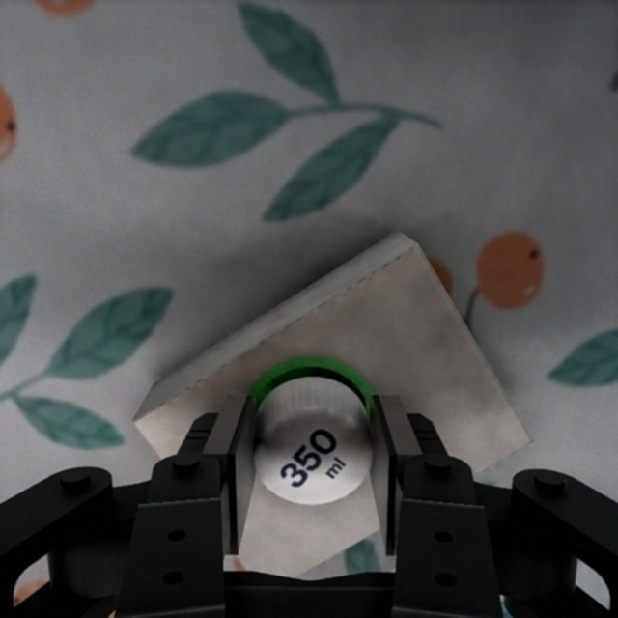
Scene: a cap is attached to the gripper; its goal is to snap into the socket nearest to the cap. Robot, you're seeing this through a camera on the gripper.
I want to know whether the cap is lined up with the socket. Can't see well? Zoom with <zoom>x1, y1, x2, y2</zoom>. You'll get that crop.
<zoom>210, 290, 420, 500</zoom>
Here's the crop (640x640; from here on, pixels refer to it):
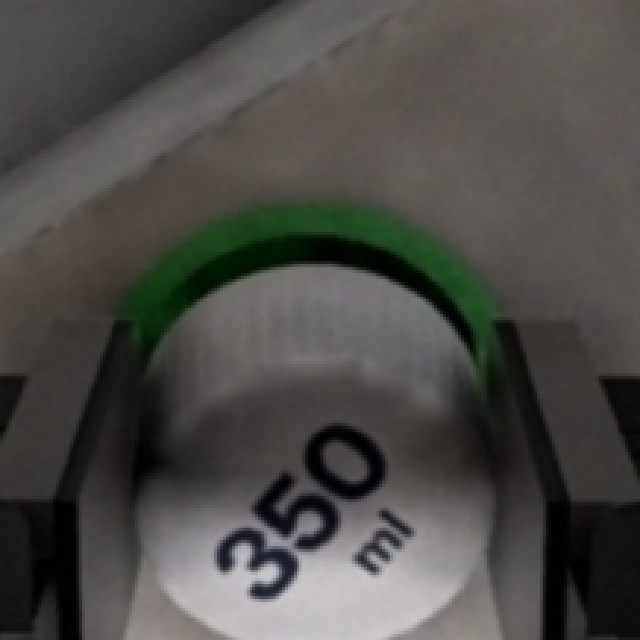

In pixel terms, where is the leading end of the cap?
[309, 410]

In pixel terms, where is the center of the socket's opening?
[306, 407]

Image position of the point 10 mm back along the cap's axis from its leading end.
[314, 482]

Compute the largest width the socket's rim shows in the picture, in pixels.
365

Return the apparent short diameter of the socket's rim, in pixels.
336

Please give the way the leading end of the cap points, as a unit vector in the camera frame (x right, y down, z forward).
[-0.04, -0.41, 0.91]

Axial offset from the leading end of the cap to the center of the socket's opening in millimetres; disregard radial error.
5 mm

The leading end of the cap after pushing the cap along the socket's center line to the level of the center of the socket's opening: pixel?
[306, 387]

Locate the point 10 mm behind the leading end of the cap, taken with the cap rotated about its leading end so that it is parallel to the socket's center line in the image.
[314, 462]

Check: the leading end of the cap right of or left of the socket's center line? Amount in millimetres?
0 mm

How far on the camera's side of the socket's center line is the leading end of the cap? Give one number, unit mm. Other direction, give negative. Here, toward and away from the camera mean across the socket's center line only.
2

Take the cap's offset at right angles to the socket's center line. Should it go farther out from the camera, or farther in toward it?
Farther out from the camera, 2 mm.

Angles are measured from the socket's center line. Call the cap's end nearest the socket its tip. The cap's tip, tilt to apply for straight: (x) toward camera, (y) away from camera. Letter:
y

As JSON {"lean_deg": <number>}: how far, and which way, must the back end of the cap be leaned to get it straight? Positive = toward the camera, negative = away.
{"lean_deg": 11}
